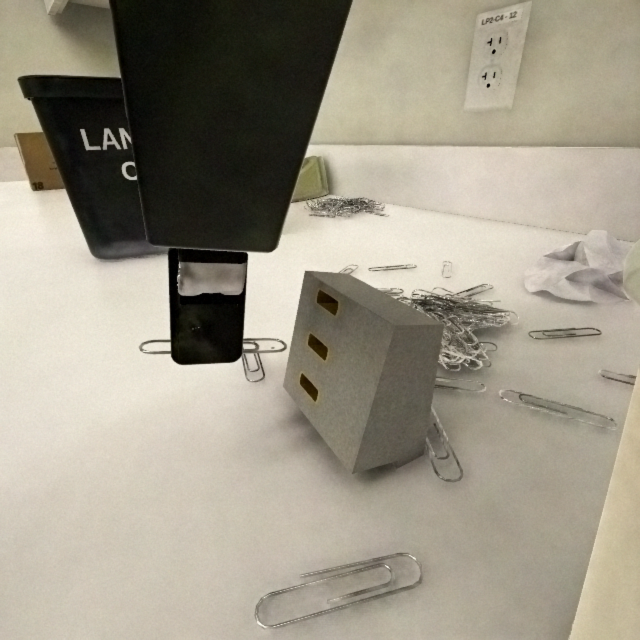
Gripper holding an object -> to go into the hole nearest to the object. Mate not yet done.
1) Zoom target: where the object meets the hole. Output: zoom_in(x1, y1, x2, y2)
zoom_in(240, 300, 390, 450)
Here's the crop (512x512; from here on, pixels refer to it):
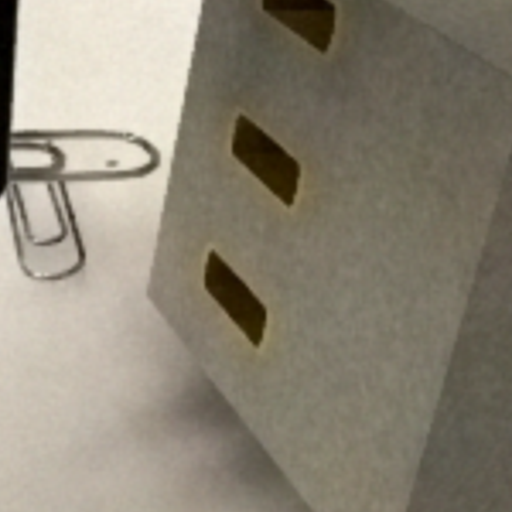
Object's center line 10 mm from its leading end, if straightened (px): (73, 157)
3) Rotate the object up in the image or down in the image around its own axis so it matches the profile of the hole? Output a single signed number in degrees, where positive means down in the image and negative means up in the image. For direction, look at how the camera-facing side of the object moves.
-1
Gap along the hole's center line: 15.9 mm
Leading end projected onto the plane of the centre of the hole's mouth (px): (284, 147)
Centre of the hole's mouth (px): (264, 158)
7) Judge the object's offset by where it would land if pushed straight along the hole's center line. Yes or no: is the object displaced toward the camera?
Yes
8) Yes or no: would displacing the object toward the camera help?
No
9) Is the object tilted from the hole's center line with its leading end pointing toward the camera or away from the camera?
Toward
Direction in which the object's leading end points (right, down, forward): [0.94, 0.00, 0.35]
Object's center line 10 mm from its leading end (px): (67, 155)
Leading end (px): (159, 153)
